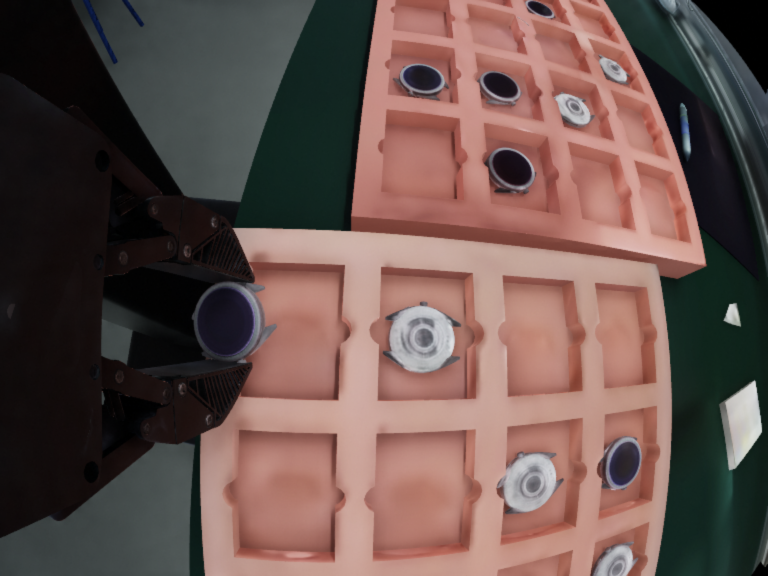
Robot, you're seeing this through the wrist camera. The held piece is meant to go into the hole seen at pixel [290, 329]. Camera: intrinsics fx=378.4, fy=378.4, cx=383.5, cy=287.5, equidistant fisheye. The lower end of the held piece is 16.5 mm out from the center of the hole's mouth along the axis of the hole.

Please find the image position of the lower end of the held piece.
(233, 322)

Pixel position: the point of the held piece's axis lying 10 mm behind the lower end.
(224, 321)

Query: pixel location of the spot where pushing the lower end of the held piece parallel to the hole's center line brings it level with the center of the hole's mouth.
(240, 326)

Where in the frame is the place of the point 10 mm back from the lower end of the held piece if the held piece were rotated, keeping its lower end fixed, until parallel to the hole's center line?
(229, 318)

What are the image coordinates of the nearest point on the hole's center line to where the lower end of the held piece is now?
(287, 324)

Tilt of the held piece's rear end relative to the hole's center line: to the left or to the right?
left

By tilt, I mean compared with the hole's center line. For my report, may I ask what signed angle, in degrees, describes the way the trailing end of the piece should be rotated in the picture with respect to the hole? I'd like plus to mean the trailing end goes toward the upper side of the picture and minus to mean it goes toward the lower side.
+9.0°

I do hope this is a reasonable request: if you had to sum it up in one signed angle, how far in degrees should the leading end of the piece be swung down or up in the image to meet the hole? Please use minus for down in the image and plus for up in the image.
-9.0°
